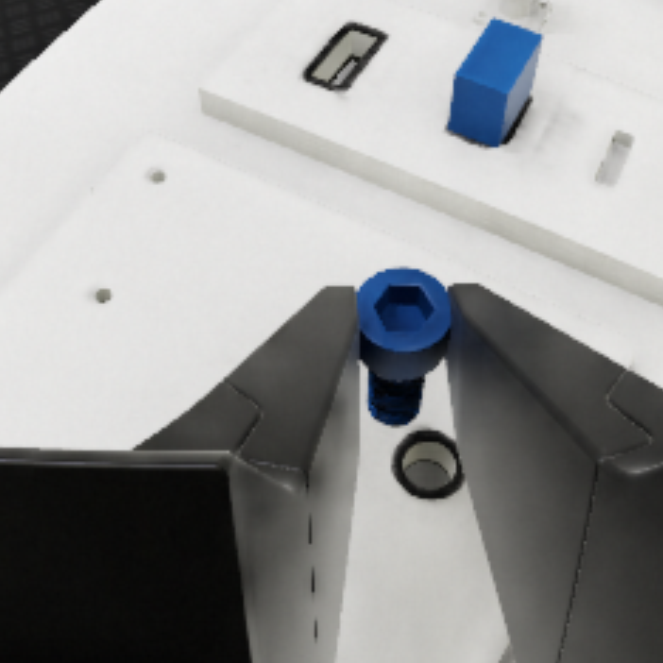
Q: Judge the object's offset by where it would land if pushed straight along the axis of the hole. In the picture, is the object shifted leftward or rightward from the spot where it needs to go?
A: It's shifted leftward.
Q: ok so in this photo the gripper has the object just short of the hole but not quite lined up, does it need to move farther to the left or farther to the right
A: farther to the right
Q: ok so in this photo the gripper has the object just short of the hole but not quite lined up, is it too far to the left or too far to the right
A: too far to the left
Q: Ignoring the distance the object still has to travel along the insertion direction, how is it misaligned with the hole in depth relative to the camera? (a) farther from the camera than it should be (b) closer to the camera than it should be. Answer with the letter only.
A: a
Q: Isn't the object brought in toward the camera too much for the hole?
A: No
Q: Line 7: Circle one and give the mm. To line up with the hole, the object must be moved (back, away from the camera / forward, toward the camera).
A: Forward, toward the camera, 3 mm
